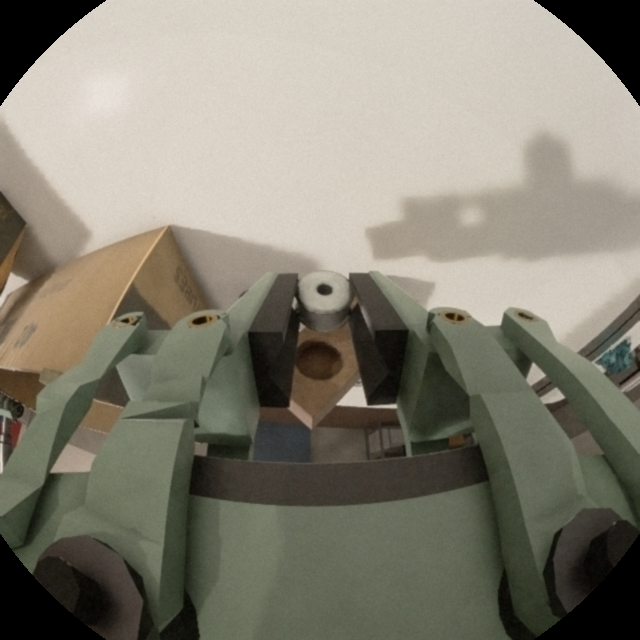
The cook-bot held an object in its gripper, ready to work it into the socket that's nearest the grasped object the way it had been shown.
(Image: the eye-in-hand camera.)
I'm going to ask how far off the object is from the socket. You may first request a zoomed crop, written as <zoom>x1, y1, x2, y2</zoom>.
<zoom>250, 260, 400, 410</zoom>
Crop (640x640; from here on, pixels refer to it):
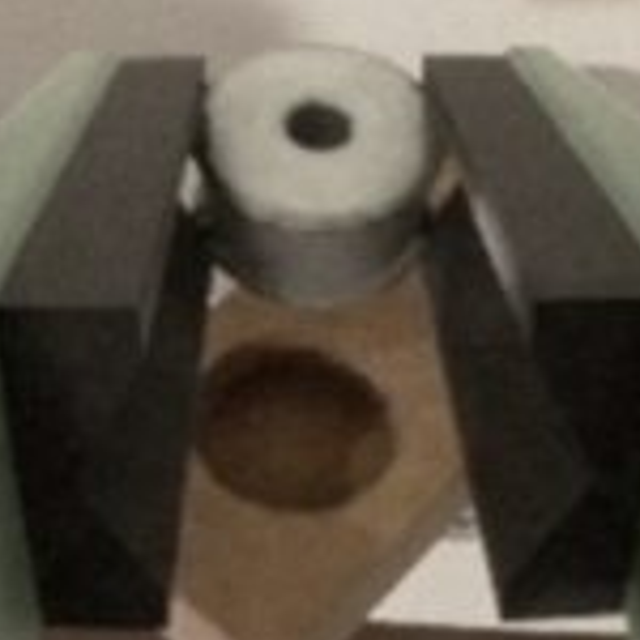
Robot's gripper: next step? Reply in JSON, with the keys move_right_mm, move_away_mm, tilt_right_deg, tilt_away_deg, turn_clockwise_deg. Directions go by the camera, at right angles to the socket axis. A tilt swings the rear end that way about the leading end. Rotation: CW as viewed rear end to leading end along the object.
{"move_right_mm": -0.4, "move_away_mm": -2.9, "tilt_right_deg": 0, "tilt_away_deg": 1, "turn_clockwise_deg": 0}
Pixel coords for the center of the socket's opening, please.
[295, 417]
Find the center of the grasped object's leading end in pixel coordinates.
[312, 213]
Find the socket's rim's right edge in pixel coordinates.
[402, 423]
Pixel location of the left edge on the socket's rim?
[189, 410]
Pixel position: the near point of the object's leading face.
[306, 311]
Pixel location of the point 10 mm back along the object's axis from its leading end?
[317, 138]
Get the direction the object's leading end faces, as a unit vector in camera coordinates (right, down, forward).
[-0.03, 0.61, 0.79]
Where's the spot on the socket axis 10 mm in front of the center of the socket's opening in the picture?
[298, 368]
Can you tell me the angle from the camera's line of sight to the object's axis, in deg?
40°
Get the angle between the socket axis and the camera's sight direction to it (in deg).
31°
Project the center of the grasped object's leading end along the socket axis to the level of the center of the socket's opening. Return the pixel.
[300, 396]
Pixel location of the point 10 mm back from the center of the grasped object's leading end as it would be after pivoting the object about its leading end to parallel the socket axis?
[317, 136]
